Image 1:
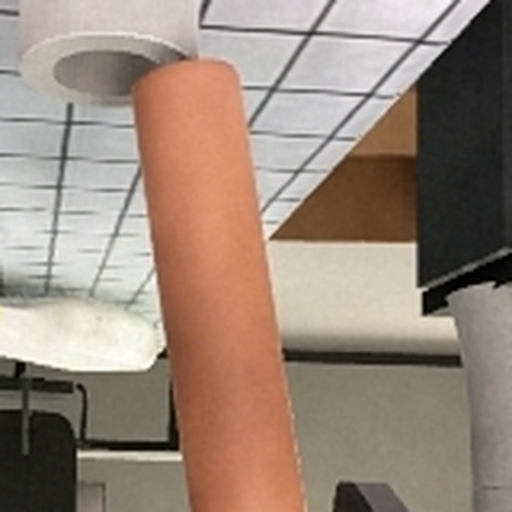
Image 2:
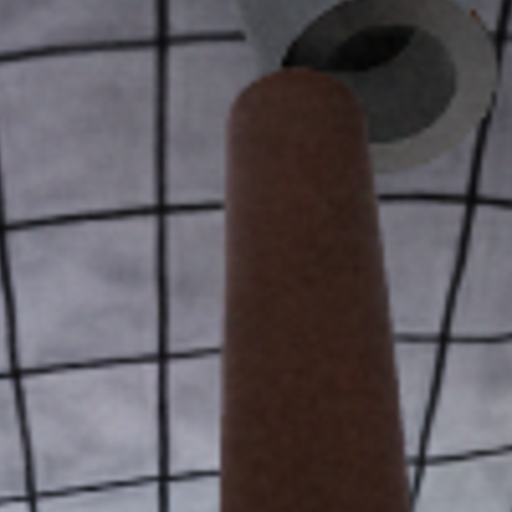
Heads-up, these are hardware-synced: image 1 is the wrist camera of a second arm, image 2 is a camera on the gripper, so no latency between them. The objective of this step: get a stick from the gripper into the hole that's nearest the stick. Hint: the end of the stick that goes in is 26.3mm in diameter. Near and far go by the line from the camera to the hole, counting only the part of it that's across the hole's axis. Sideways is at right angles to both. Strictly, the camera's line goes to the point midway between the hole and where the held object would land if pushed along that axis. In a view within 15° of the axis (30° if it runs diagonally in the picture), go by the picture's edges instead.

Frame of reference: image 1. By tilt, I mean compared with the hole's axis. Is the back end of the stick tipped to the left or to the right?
right

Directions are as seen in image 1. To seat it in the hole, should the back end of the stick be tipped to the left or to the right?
left

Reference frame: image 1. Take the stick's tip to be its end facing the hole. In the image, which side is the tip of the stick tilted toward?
Left

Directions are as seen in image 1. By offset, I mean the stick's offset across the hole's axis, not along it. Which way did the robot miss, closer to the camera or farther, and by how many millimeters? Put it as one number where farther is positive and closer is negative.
-4.0 mm

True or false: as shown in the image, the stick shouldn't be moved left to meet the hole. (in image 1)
False

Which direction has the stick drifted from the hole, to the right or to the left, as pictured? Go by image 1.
It has drifted to the right.
